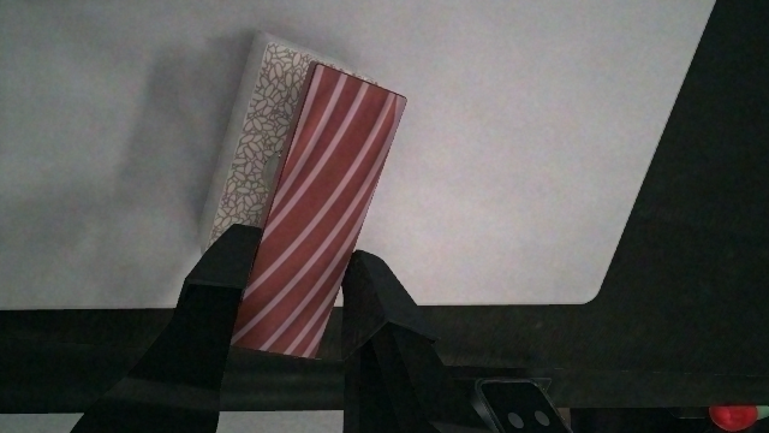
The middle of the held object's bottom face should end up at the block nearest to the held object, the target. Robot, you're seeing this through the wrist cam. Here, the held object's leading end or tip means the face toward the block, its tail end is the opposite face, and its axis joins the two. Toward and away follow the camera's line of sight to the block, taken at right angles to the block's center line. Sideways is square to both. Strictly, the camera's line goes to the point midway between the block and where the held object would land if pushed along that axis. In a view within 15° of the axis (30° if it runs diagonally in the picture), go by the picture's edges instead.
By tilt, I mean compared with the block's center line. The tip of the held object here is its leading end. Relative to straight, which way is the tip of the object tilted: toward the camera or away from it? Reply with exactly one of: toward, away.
away
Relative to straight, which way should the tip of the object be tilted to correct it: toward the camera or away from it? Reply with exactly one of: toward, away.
toward
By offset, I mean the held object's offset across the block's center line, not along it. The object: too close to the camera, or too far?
Too far
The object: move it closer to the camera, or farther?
Closer
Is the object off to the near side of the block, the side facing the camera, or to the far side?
far
